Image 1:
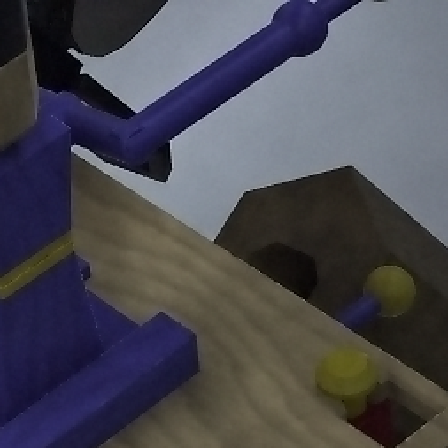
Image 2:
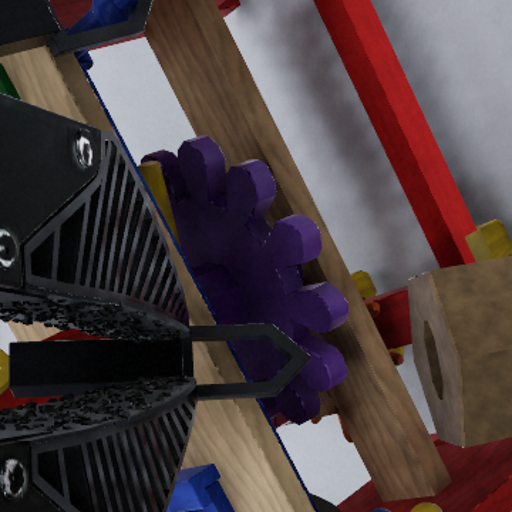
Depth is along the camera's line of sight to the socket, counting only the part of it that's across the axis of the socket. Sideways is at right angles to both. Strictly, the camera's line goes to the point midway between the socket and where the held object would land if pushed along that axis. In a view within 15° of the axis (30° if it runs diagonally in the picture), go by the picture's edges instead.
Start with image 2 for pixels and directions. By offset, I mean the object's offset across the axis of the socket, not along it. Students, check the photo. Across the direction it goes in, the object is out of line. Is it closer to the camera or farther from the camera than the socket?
Closer

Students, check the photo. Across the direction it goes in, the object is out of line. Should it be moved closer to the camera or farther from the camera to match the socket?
Farther

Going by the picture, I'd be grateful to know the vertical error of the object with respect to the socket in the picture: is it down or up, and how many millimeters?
Up, 5.7 mm

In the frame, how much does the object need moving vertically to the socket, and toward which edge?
5.7 mm, toward the bottom edge

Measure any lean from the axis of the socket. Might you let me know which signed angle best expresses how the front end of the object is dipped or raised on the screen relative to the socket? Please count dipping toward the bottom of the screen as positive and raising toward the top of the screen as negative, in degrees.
+9°

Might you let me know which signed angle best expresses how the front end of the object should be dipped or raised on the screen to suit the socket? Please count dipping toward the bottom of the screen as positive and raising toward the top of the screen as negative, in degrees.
-9°

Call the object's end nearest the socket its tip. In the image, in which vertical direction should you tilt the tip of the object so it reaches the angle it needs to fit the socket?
Up

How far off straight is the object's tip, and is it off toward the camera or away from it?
2°, away from the camera
